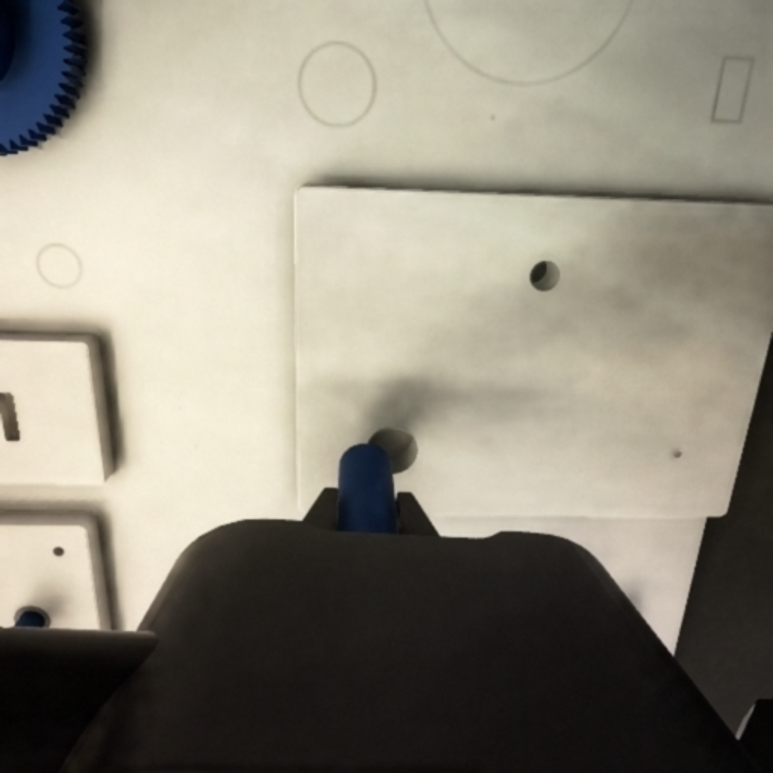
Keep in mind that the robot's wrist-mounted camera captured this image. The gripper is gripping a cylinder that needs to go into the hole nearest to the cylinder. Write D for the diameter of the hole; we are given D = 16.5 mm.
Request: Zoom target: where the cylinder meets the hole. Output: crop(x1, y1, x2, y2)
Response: crop(290, 380, 490, 580)
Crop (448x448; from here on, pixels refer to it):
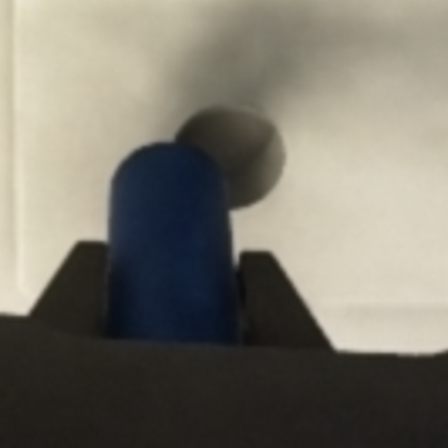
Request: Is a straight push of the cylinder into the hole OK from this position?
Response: No. Swing the cylinder's back end 6 degrees closer to the camera, pivoting on its leading end. Move the cylinder 8.8 mm right and 1.1 mm farther from the camera. Then push it straight in.
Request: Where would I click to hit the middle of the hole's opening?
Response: (228, 158)
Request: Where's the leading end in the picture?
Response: (168, 190)
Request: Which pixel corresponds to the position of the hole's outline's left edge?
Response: (170, 163)
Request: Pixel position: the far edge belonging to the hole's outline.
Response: (232, 210)
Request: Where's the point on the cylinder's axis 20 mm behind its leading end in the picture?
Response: (170, 278)
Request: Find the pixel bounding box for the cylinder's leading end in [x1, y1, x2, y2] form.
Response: [109, 139, 227, 240]
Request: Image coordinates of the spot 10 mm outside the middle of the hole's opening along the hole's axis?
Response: (232, 189)
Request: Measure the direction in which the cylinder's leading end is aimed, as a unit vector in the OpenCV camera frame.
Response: [-0.04, -0.43, 0.90]
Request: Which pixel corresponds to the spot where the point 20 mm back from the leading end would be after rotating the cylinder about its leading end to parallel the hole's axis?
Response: (171, 263)
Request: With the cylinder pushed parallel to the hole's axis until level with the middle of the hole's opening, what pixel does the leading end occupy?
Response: (167, 156)
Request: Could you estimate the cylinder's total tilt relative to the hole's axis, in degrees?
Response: 6
